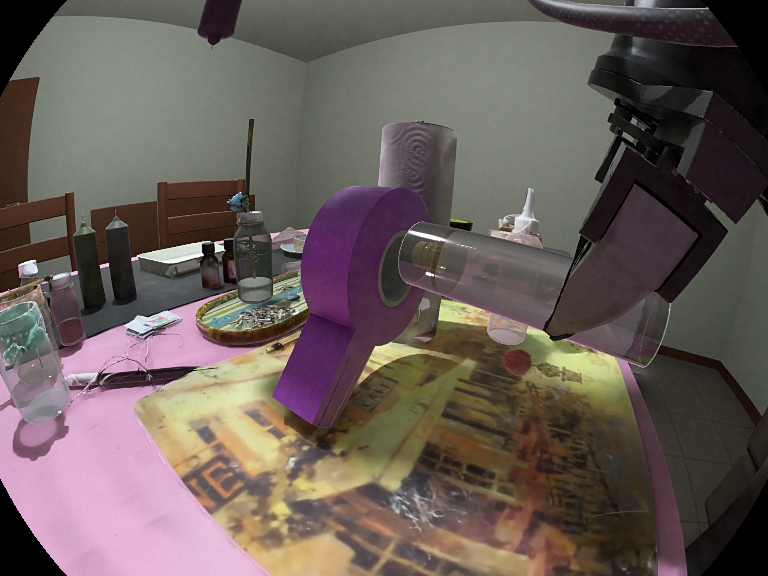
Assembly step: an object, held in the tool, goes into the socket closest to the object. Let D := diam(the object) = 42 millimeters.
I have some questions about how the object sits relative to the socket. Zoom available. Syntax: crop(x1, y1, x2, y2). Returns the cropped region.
crop(360, 190, 610, 440)
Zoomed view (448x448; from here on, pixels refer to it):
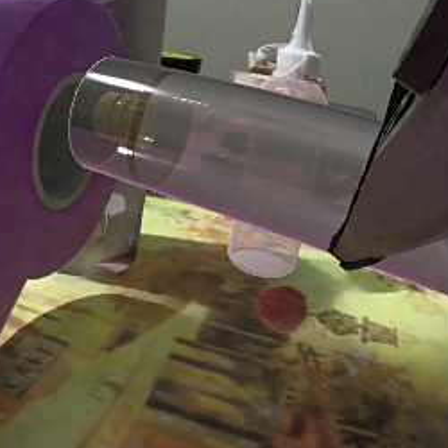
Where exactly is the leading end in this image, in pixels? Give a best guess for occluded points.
[103, 113]
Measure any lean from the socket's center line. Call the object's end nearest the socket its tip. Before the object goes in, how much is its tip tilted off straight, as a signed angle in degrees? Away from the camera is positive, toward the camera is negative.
+6.8°
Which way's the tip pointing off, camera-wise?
Away from the camera.
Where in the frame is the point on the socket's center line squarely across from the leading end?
[86, 145]
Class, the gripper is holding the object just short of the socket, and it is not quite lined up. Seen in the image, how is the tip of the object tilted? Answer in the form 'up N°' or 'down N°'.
up 4.0°
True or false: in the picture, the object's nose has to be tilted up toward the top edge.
False
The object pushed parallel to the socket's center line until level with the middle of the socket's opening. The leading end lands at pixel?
[88, 110]
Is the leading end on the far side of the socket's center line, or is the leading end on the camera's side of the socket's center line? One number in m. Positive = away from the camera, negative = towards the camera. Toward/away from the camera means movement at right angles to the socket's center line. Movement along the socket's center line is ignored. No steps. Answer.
0.0087
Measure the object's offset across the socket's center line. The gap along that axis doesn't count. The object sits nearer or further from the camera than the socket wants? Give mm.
Further, 8.7 mm.
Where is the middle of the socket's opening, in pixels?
[71, 141]
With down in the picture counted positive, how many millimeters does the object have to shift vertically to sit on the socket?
12.3 mm
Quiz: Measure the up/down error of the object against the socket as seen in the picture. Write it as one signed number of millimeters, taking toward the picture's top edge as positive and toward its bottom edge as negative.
+12.3 mm
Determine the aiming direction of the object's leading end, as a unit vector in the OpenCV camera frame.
[-0.75, -0.28, 0.59]
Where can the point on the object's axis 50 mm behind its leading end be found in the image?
[230, 148]
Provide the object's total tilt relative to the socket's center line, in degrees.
7.9 degrees
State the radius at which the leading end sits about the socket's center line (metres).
0.0151 m
